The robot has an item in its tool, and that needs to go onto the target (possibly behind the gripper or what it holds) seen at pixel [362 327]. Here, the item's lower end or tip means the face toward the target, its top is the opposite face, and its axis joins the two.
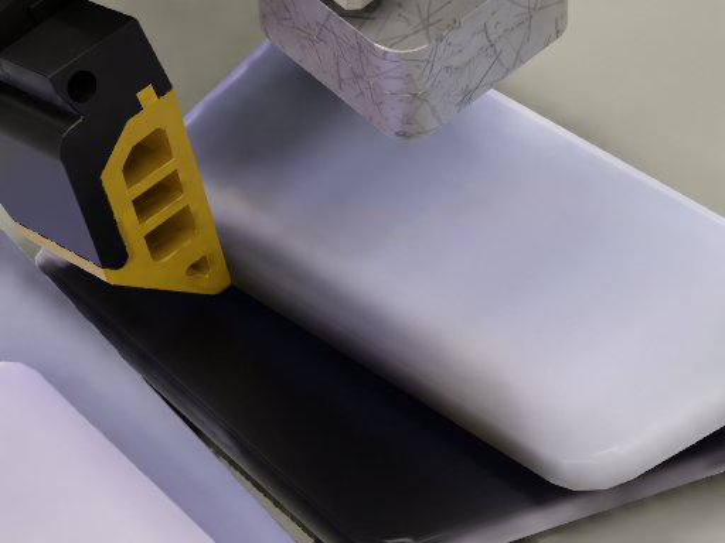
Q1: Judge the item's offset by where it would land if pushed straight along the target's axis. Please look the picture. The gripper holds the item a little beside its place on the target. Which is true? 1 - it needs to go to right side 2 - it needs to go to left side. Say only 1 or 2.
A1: 2
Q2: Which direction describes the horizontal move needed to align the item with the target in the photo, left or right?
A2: Left
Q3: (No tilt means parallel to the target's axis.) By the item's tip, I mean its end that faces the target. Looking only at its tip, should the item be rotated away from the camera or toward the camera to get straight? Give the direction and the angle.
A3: Toward the camera, 4°
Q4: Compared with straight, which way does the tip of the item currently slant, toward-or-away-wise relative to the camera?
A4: Away from the camera
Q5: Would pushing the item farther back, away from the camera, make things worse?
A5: Yes
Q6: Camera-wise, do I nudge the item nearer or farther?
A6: nearer
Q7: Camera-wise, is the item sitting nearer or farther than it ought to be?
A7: farther
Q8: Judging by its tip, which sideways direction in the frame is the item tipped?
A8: Right
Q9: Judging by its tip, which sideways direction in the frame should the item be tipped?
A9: Left
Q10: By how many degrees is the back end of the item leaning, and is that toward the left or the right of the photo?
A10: 9°, toward the left.
